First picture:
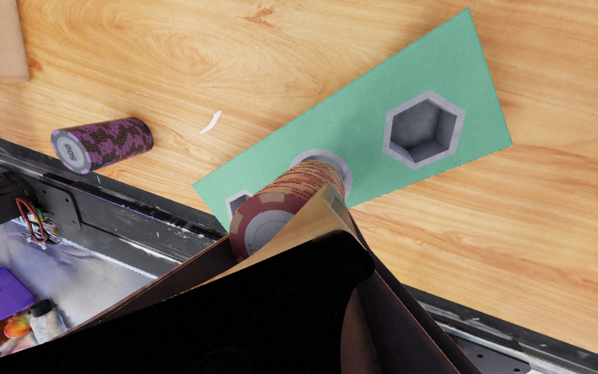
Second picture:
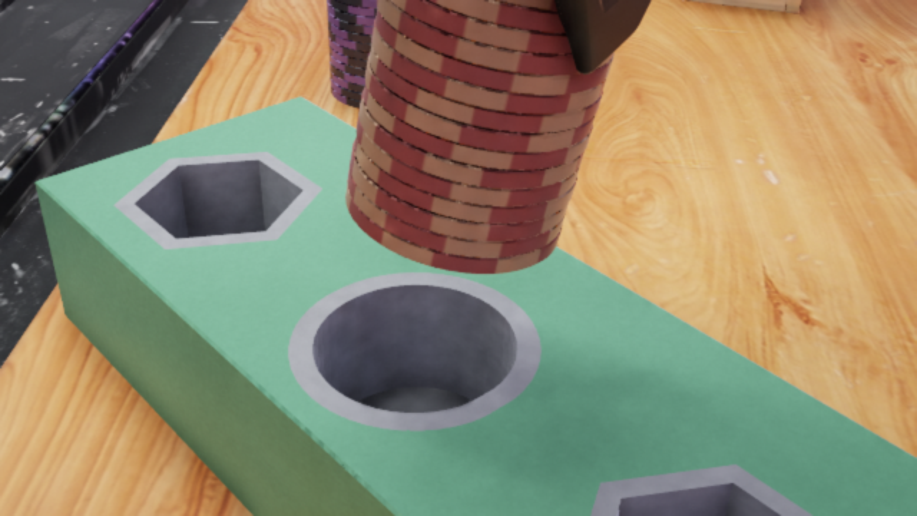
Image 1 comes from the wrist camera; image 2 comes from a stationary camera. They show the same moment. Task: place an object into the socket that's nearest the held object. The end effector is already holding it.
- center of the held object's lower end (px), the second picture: x=453, y=212
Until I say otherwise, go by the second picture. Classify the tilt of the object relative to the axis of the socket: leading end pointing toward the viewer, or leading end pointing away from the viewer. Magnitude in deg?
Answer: 1.1° toward
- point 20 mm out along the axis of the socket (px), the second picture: x=415, y=260
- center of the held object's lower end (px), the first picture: x=313, y=191
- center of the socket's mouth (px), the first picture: x=318, y=180
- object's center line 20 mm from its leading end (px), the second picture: x=475, y=113
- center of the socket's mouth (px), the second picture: x=415, y=343
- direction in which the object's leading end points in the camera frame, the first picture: [0.24, -0.27, 0.93]
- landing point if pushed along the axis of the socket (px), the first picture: x=321, y=173
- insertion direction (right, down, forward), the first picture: [0.25, -0.43, 0.87]
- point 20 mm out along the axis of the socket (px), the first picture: x=313, y=192
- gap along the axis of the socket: 30.9 mm
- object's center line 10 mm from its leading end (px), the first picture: x=310, y=196
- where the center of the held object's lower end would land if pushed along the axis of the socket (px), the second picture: x=449, y=346
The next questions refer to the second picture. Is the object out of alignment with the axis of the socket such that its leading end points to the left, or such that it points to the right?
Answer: left
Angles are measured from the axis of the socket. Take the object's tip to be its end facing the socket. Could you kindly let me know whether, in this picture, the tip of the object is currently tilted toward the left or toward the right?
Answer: The tip is tilted toward the left.
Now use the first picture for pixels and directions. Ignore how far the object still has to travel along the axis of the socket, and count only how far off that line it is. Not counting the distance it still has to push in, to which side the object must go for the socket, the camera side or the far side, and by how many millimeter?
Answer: To the far side, 6.8 mm.
